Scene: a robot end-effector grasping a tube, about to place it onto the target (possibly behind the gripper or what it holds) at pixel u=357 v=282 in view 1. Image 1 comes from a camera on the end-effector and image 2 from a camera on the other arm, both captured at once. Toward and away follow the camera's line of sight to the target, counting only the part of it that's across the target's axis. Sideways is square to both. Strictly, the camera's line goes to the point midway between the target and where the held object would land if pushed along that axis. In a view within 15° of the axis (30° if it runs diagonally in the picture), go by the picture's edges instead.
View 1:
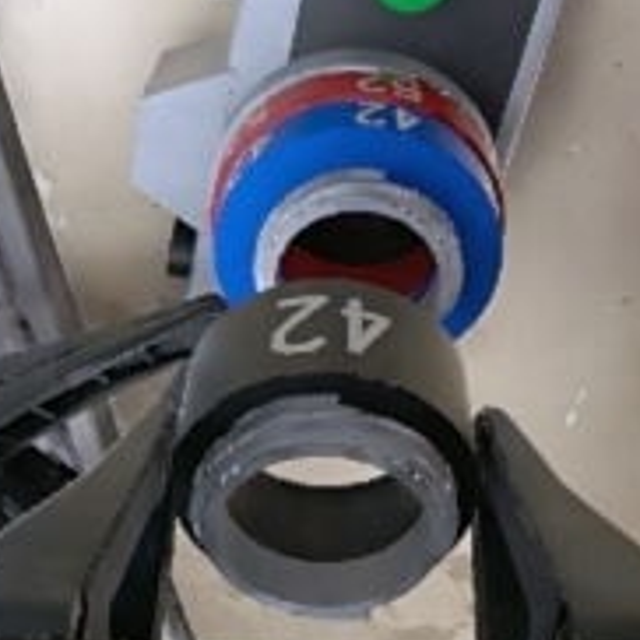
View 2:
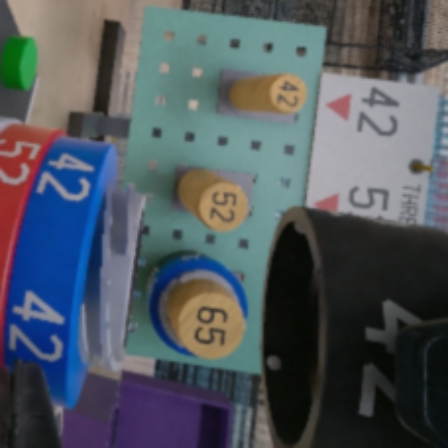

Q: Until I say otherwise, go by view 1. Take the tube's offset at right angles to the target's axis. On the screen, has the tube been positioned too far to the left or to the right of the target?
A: It has been positioned too far to the left.

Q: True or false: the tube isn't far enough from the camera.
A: False

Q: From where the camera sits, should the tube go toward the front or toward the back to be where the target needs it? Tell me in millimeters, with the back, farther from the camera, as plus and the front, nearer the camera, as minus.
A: -3.1 mm

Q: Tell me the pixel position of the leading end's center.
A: (327, 395)

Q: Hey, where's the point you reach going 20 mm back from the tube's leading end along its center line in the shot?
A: (325, 471)

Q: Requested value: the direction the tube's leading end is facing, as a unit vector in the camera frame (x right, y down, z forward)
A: [0.01, -0.65, 0.76]

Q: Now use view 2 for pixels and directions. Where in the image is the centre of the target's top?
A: (134, 275)

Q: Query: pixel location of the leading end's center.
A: (285, 325)

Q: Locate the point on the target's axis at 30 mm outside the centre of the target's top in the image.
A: (269, 303)

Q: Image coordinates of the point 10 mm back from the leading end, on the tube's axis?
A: (337, 335)

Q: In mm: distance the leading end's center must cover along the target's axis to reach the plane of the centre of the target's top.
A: 32.2 mm

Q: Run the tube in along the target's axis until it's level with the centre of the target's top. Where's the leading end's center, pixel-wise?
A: (131, 291)

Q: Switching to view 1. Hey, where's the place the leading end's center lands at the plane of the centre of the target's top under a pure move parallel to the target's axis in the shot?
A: (332, 294)

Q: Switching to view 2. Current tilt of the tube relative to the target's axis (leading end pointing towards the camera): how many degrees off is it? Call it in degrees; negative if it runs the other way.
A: 1

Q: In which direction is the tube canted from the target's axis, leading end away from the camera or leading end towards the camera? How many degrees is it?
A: 1 degree towards
